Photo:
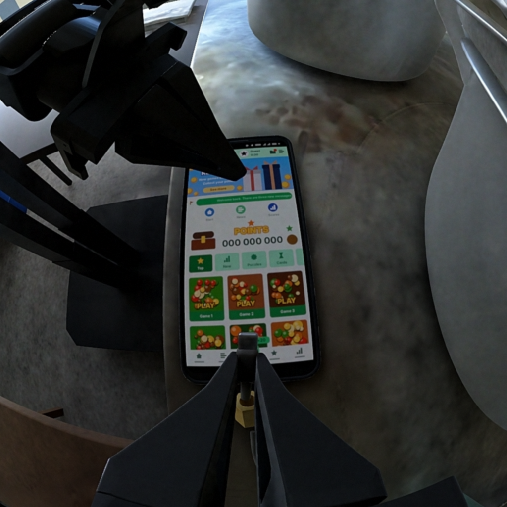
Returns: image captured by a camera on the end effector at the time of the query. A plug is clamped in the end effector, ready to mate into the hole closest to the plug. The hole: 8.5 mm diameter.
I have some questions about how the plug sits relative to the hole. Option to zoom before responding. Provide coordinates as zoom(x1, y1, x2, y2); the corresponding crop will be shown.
zoom(180, 340, 280, 440)
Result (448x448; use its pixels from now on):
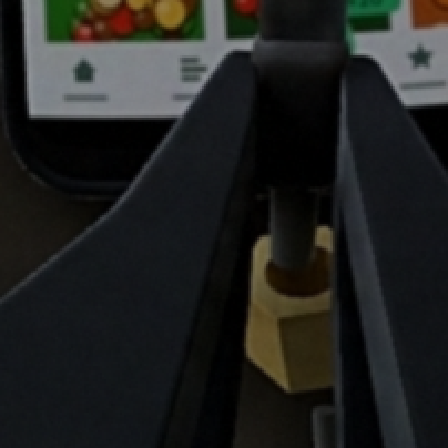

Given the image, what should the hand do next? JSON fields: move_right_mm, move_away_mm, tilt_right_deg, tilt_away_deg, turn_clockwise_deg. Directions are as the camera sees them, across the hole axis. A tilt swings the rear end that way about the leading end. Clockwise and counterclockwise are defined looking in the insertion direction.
{"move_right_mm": 0.9, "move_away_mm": 2.7, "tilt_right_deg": -7, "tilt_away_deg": 1, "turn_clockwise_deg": 0}
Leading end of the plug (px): x=292, y=254
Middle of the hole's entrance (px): x=302, y=270
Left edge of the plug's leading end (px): x=269, y=255
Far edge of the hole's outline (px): x=299, y=244
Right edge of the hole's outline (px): x=341, y=265
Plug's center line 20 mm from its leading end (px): x=298, y=114
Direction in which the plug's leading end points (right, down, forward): [-0.05, 0.97, 0.24]
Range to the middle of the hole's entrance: 13.1 cm
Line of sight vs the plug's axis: 44 degrees
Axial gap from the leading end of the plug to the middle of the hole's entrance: 6 mm
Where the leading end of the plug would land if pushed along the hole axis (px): x=297, y=288
